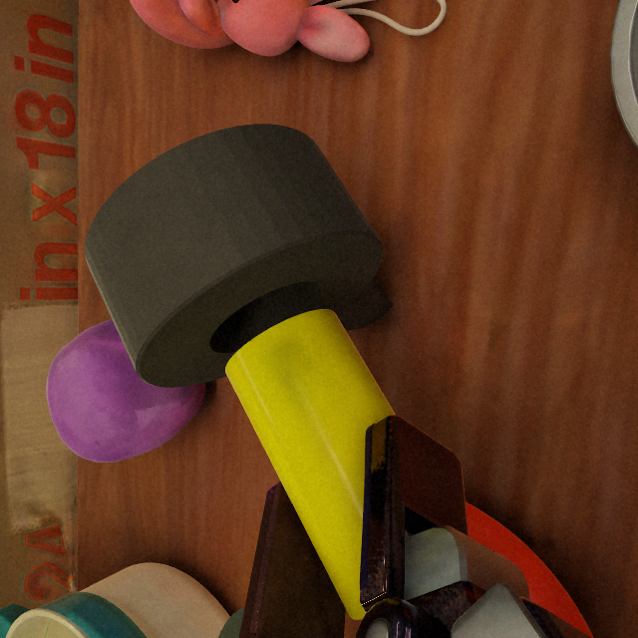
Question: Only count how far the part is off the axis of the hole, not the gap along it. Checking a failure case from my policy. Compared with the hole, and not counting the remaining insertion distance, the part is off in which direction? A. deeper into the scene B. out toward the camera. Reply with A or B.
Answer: B
